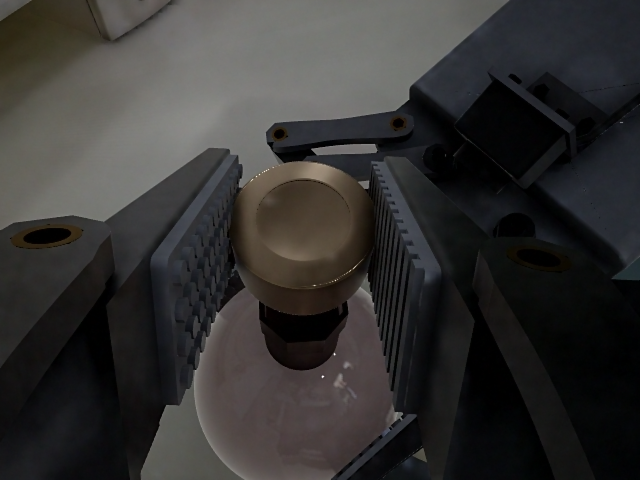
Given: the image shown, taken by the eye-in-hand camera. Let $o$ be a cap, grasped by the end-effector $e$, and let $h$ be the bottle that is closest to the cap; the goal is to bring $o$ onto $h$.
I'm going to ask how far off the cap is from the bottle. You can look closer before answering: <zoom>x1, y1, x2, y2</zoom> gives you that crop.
<zoom>180, 90, 450, 360</zoom>
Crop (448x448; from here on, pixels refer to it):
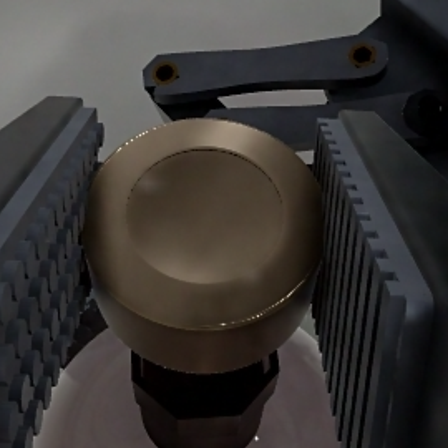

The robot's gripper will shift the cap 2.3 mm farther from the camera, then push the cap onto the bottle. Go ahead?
Not yet. That move goes the wrong way. Move the cap 2.3 mm closer to the camera. Then slide it straight on.
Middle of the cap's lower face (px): (204, 271)
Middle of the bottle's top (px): (204, 346)
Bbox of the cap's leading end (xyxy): [93, 180, 314, 376]
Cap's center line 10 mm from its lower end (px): (204, 232)
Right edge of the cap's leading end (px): (314, 274)
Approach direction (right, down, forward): [-0.05, 0.49, 0.87]
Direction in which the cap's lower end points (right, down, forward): [-0.03, 0.49, 0.87]

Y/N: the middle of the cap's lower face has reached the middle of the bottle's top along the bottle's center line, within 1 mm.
No
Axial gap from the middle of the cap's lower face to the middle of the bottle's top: 20.1 mm
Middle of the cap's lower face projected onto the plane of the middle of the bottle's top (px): (202, 332)
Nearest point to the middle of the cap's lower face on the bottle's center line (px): (207, 287)
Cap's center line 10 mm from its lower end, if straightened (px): (205, 232)
